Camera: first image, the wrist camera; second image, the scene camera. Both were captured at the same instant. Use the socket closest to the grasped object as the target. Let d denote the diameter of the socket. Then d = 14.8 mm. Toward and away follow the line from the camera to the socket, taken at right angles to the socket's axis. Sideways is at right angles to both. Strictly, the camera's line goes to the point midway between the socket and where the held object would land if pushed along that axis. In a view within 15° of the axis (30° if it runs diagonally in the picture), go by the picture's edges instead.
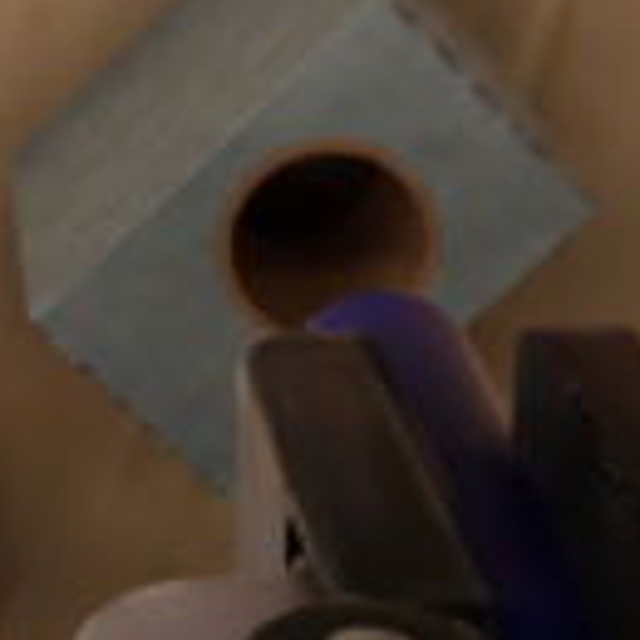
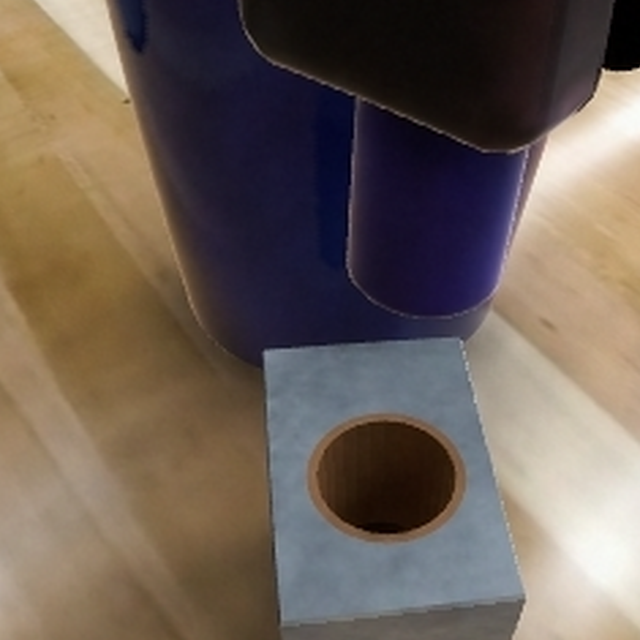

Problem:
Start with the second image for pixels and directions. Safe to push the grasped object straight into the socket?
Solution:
No. Move the grasped object 2.0 mm to the left. Then slide it straight in.
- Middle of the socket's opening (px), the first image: [328, 245]
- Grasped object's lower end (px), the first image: [380, 374]
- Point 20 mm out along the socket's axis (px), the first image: [371, 348]
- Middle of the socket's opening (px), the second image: [386, 474]
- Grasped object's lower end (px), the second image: [423, 269]
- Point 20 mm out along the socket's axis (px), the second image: [394, 341]
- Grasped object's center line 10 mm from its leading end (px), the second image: [437, 166]
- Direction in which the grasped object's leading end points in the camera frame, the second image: [-0.15, 0.60, 0.78]
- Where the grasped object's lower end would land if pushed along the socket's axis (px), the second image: [405, 478]
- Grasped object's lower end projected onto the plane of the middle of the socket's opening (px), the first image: [317, 222]
